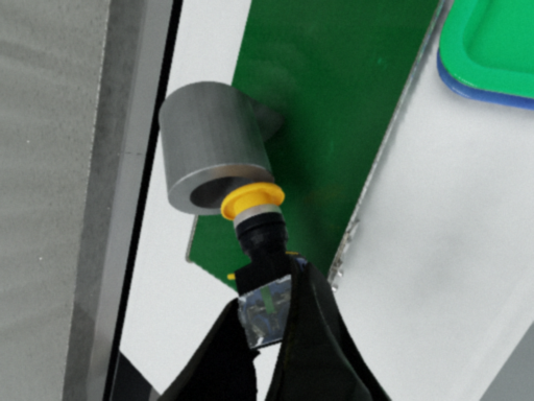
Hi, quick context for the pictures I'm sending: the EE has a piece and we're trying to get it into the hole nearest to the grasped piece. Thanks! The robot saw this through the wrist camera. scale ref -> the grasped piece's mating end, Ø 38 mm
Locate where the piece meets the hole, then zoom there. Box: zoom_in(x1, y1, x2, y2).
zoom_in(120, 70, 370, 320)
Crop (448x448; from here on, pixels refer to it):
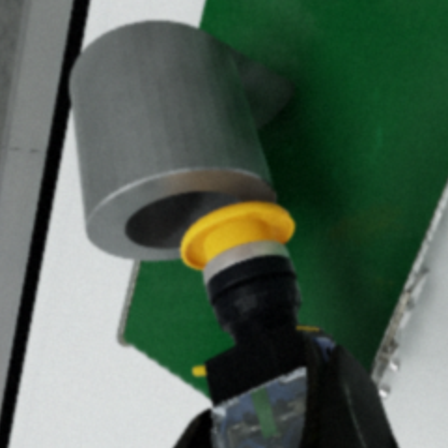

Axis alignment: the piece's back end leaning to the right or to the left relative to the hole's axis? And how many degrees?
right, 2 degrees

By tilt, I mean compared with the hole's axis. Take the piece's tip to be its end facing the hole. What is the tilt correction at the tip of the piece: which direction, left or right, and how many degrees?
Right, 2°

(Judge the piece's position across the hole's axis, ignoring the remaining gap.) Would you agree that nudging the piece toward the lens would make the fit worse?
No

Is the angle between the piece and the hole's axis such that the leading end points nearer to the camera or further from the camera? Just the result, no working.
further

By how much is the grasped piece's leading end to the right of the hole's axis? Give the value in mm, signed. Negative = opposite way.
14.9

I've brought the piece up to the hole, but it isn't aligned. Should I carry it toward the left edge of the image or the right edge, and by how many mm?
The left edge, 14.9 mm
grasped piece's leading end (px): (235, 229)
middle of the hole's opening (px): (186, 222)
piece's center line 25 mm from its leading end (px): (256, 297)
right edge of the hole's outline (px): (244, 209)
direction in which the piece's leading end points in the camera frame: [-0.29, -0.85, 0.45]
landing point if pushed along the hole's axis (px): (231, 217)
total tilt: 5 degrees
